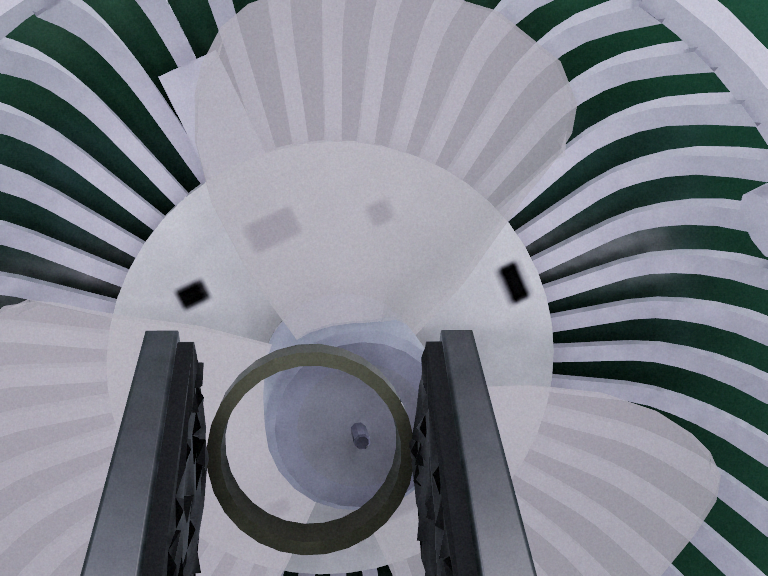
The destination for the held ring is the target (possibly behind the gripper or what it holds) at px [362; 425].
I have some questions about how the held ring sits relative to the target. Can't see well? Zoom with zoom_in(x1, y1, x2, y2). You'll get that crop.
zoom_in(120, 126, 570, 576)
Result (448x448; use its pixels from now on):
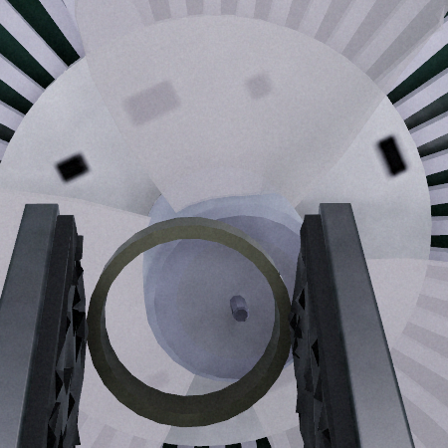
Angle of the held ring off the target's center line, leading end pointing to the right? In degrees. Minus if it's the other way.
2
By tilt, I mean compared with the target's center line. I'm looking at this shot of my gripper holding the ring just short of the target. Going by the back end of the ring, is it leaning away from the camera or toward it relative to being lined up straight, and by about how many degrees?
Toward the camera, 7°
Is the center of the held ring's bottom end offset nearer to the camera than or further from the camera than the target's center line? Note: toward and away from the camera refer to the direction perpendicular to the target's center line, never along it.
Nearer
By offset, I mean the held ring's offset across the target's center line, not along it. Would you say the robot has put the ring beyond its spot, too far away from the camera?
No
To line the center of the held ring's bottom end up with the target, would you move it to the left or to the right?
Right
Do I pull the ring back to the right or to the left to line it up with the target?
right
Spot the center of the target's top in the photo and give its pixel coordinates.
(241, 298)
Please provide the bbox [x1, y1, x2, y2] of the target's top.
[151, 209, 329, 383]
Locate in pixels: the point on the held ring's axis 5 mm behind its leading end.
(190, 322)
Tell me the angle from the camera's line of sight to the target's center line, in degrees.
21
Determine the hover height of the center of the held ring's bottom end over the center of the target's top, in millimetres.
10.9
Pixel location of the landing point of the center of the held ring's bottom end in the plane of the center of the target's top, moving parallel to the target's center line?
(185, 288)
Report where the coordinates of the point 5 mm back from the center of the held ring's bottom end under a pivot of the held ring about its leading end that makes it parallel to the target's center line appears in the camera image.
(193, 326)
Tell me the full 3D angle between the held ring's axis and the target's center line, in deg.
7
